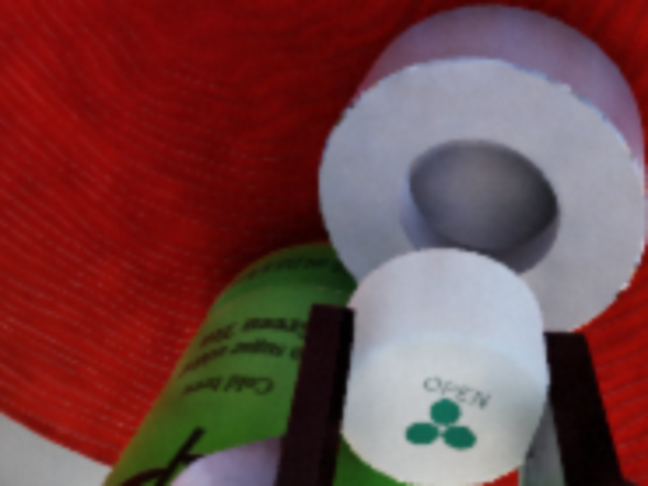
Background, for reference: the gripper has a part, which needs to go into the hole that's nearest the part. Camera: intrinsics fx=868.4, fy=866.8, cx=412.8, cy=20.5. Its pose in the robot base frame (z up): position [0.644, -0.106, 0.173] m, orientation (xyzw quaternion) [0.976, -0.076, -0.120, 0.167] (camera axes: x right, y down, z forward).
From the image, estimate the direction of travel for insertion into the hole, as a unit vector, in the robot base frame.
[0.00, 0.00, -1.00]
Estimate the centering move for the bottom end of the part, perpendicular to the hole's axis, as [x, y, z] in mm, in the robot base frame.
[0.1, -1.7, 0.0]
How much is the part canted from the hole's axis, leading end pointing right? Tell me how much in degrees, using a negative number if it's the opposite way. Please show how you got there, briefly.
Leading end at (442, 323)
10 mm back along its center line: (443, 374)
If it were straight, that would be at (430, 370)
The difference has a component of 13.5 px right
At about 7.08 px/mm, that's 13.5 / 7.08 = 1.9 mm
Its tail end leans asin(1.9 / 10) = 11° that way, so its leading end points left
Answer: -11
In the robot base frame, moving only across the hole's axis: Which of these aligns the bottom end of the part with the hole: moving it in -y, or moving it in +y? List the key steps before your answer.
Move right ≈ 0.7 mm, along [0.93, -0.38, 0.00]
Move away from the camera ≈ 1.6 mm, along [-0.38, -0.93, 0.00]
y: 0.7 × -0.38 + 1.6 × -0.93 = -1.8 mm
Answer: -y
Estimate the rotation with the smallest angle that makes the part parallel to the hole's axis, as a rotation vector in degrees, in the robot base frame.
[-5, -10, 0]
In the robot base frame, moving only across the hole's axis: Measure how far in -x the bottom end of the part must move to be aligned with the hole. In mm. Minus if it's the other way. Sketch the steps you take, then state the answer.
Move right ≈ 0.7 mm, along [0.93, -0.38, 0.00]
Move away from the camera ≈ 1.6 mm, along [-0.38, -0.93, 0.00]
x: 0.7 × 0.93 + 1.6 × -0.38 = 0.0 mm
Answer: 0.0
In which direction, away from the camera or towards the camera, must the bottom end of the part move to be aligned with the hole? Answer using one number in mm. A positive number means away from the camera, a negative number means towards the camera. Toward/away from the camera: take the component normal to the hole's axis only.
+1.6
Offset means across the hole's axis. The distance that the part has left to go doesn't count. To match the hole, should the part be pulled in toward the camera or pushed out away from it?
Pushed out
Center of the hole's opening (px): (476, 212)
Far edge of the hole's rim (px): (459, 277)
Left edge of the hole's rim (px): (397, 189)
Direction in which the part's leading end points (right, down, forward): [0.03, -0.40, 0.91]
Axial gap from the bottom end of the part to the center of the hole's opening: 34.0 mm
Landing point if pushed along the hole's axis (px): (474, 204)
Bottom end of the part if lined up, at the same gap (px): (445, 332)
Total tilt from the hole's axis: 11°
